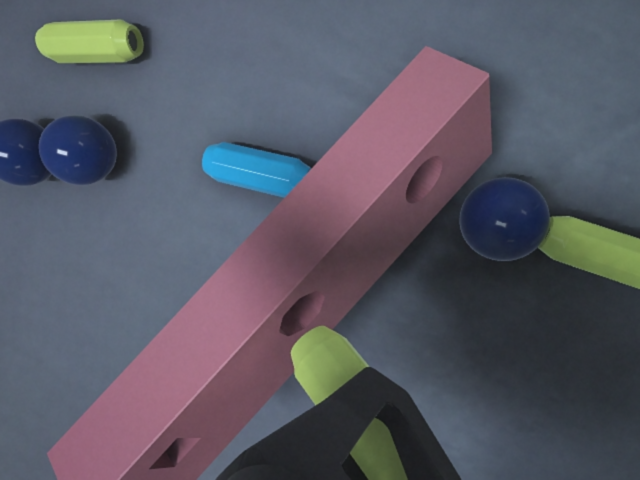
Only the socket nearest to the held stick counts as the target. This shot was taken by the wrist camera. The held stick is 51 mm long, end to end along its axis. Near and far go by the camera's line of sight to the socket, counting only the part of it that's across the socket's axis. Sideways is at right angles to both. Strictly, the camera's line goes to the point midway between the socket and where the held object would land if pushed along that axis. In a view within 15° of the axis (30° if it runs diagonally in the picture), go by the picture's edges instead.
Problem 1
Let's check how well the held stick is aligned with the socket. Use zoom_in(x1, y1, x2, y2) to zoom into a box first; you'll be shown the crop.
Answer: zoom_in(170, 180, 470, 480)
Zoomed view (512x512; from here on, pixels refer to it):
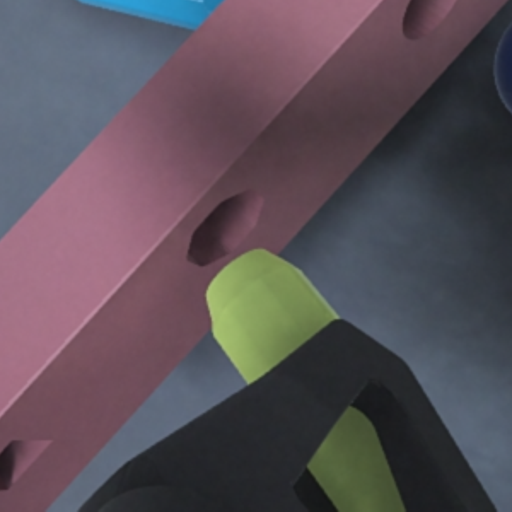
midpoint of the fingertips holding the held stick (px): (330, 384)
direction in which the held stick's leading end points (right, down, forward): [-0.59, -0.64, 0.49]
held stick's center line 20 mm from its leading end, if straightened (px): (311, 354)

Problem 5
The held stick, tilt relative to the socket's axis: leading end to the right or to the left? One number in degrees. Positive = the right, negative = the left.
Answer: 5

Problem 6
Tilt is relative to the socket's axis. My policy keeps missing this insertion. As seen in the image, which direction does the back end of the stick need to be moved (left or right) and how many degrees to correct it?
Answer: Right, 5 degrees

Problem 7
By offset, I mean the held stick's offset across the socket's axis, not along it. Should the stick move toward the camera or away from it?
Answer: away

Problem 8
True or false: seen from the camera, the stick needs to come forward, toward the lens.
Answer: False
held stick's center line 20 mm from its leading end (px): (305, 363)
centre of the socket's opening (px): (226, 228)
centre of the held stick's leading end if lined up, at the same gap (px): (266, 270)
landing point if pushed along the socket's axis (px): (194, 229)
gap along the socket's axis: 12 mm

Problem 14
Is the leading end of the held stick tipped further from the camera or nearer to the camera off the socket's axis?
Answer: nearer

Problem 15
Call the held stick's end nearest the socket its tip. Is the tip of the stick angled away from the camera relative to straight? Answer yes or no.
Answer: no
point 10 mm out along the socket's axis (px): (258, 262)
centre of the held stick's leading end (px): (236, 274)
